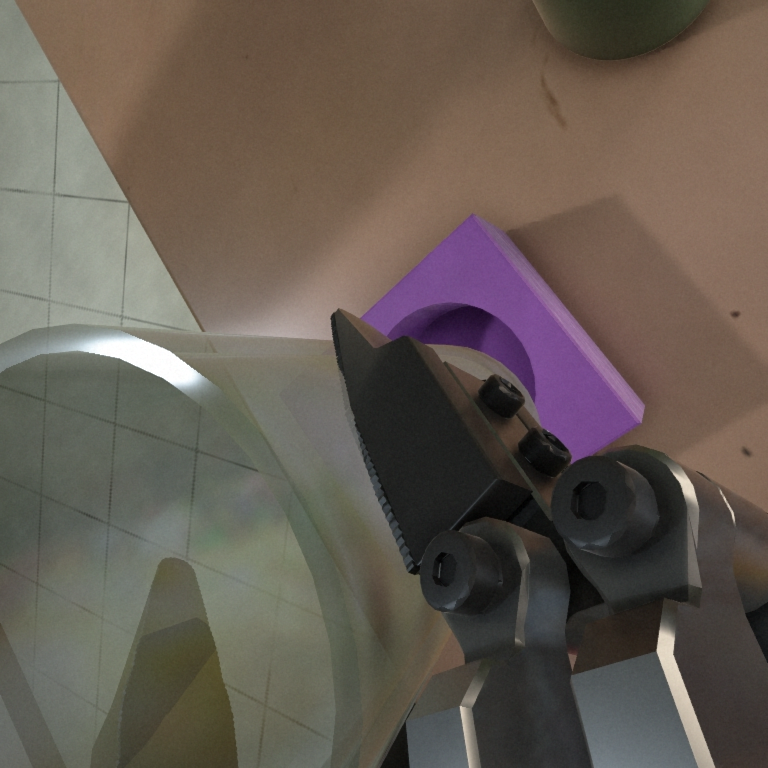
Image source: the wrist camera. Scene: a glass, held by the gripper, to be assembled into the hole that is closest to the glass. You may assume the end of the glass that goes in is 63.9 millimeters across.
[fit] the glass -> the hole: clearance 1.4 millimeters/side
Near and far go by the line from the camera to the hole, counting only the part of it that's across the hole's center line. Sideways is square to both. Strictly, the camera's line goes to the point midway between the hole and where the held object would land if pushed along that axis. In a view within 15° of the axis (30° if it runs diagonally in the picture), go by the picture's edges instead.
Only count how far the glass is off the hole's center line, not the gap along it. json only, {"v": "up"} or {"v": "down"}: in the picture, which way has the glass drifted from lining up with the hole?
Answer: {"v": "down"}
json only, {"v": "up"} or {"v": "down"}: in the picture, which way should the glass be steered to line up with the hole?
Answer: {"v": "up"}
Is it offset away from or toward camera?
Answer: Toward
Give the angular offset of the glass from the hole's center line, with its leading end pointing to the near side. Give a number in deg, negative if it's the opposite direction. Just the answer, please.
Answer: -2
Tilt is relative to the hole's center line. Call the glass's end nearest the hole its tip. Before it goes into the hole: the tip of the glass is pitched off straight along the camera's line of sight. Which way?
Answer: Away from the lens
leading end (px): x=446, y=439
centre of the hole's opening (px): x=448, y=389
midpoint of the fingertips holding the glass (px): x=252, y=444
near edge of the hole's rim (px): x=527, y=354
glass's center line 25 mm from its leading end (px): x=420, y=453
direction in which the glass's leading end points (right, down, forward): [0.41, -0.08, 0.91]
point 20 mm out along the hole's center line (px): x=429, y=395
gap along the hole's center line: 33.7 mm
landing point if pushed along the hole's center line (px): x=476, y=423
